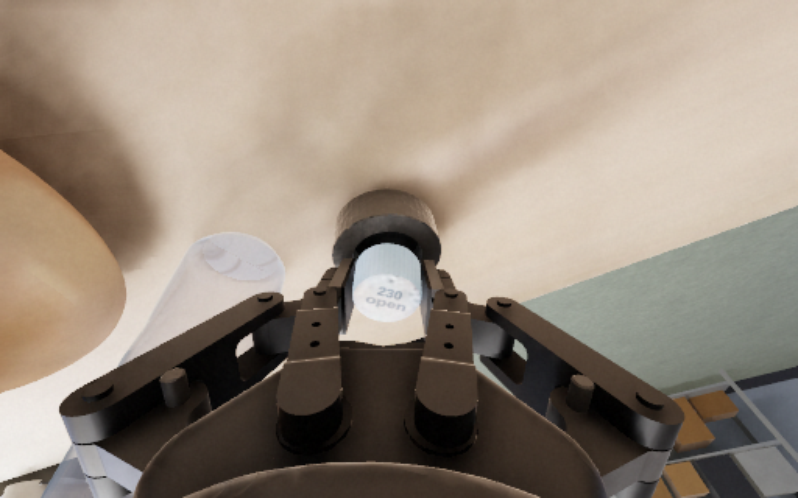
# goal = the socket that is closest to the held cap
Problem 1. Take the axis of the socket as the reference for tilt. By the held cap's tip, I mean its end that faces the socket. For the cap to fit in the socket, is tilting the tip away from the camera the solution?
No
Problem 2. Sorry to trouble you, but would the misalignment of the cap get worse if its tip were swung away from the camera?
Yes
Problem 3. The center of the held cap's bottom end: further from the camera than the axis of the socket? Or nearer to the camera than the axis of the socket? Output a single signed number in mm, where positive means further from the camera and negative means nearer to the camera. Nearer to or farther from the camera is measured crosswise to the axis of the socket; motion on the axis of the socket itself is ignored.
+4.3
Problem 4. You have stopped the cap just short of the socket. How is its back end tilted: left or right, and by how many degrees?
Left, 5.1°
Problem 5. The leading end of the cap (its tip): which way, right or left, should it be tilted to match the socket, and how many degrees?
Left, 5.1°
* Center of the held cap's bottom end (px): (388, 268)
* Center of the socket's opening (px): (387, 258)
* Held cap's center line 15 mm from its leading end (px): (387, 288)
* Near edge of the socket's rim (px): (385, 231)
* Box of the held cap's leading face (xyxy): [355, 242, 420, 292]
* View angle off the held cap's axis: 39.9°
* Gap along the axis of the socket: 3.7 mm
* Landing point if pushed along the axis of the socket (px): (387, 263)
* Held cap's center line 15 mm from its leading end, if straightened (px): (390, 291)
